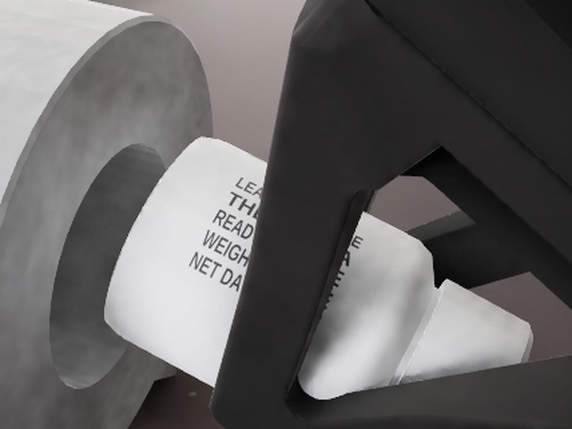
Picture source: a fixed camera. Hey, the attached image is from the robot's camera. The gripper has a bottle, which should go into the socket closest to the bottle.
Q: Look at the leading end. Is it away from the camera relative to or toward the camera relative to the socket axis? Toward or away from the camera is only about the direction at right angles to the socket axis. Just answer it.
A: Toward
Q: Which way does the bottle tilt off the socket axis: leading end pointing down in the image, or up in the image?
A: Up
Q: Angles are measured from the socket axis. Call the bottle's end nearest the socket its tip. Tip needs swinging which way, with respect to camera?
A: Away from the camera.
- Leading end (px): [153, 228]
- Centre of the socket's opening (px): [114, 266]
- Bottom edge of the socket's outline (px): [79, 388]
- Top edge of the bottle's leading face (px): [202, 134]
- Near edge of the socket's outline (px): [60, 254]
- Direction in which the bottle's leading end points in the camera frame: [-0.88, -0.46, 0.15]
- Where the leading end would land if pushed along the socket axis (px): [123, 220]
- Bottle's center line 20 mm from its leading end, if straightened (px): [276, 263]
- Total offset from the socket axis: 7.4 mm
